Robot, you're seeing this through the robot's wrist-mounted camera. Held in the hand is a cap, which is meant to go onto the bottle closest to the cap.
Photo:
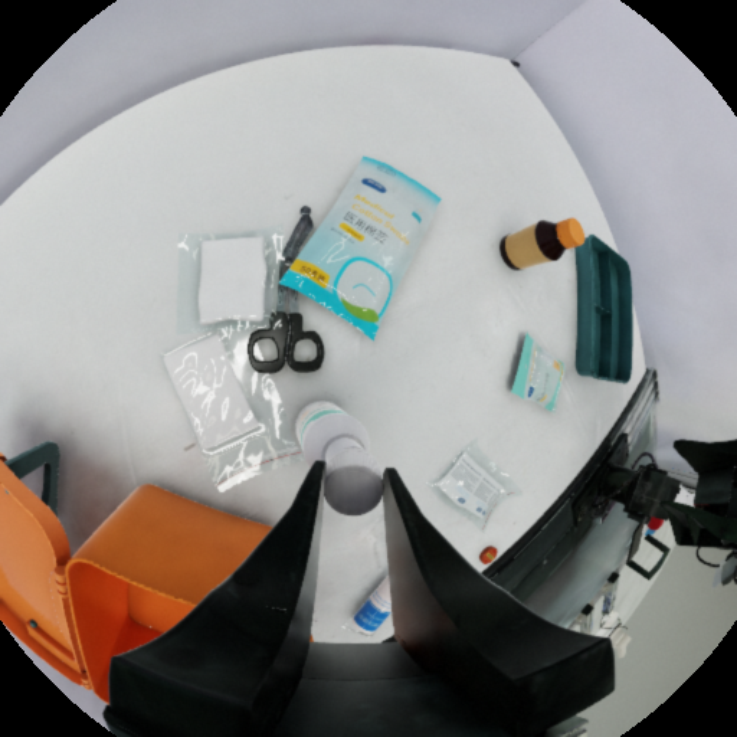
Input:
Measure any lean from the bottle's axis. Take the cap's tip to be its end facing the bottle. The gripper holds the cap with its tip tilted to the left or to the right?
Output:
The tip is tilted to the right.
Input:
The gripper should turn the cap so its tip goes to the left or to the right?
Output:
So the tip goes to the left.
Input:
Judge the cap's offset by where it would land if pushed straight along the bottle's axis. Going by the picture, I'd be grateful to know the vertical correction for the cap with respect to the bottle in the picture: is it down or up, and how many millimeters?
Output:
Down, 1.6 mm
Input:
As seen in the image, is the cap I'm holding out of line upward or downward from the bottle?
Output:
upward
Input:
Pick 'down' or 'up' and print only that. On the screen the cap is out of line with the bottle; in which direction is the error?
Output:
up
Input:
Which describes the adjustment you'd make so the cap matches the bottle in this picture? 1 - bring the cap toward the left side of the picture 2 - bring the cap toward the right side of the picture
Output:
2
